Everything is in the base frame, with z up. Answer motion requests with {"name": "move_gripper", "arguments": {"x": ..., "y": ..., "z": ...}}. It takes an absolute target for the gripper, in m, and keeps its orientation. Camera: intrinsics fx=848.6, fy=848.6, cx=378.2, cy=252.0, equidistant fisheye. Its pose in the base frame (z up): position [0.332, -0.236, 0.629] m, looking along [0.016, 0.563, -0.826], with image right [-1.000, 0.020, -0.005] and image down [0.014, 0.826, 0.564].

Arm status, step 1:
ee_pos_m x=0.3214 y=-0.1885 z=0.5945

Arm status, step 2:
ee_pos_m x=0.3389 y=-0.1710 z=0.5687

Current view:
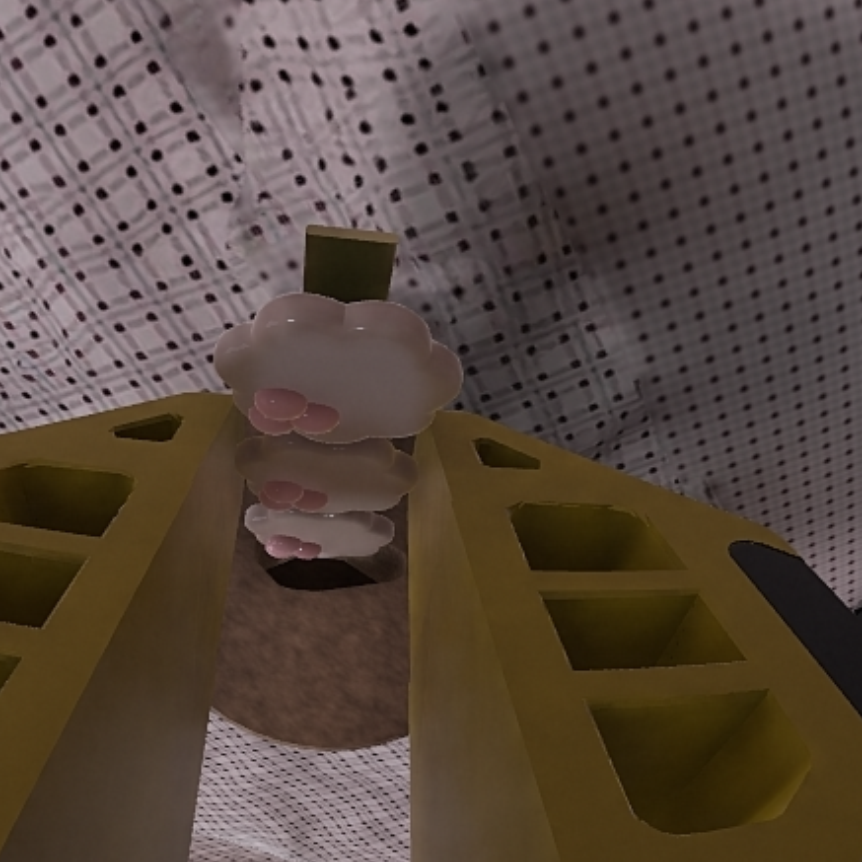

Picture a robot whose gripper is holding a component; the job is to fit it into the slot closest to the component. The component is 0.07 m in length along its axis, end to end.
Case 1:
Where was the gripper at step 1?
x=0.3214 y=-0.1885 z=0.5945

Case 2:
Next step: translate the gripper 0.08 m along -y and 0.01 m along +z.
{"name": "move_gripper", "arguments": {"x": 0.3389, "y": -0.2510, "z": 0.5787}}

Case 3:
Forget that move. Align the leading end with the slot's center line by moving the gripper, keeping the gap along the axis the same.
{"name": "move_gripper", "arguments": {"x": 0.3367, "y": -0.1705, "z": 0.5690}}
